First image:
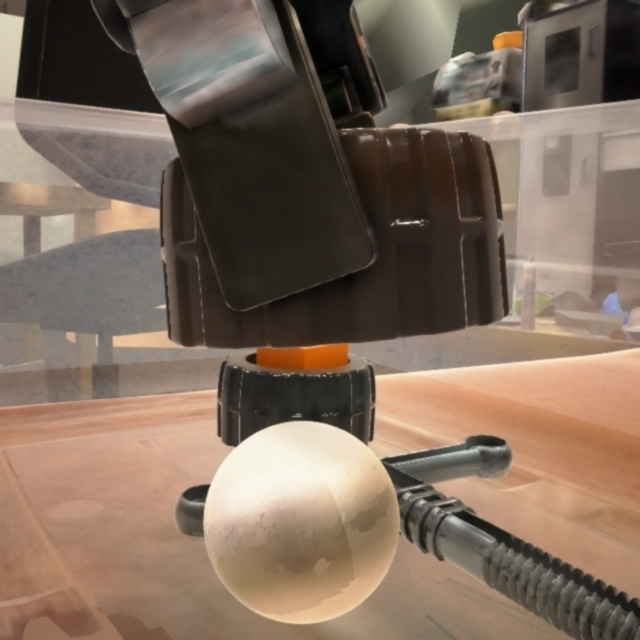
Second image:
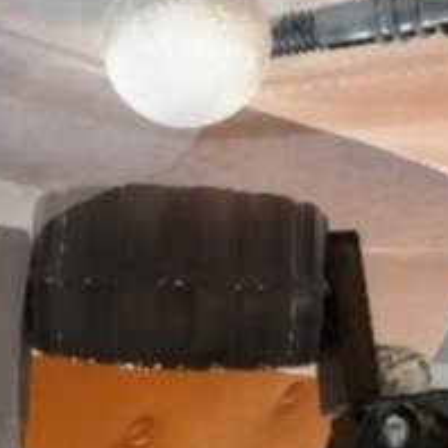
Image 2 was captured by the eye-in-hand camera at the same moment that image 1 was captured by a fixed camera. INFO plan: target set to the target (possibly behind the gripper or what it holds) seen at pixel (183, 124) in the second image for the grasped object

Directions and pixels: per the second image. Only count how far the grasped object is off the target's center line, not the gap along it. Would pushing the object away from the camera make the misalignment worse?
Yes

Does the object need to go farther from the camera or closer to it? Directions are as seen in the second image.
Closer to the camera, by 6 mm.

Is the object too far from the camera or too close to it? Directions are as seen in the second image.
Too far from the camera, by 6 mm.

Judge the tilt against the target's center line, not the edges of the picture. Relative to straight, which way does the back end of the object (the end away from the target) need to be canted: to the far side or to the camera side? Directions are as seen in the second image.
Far side
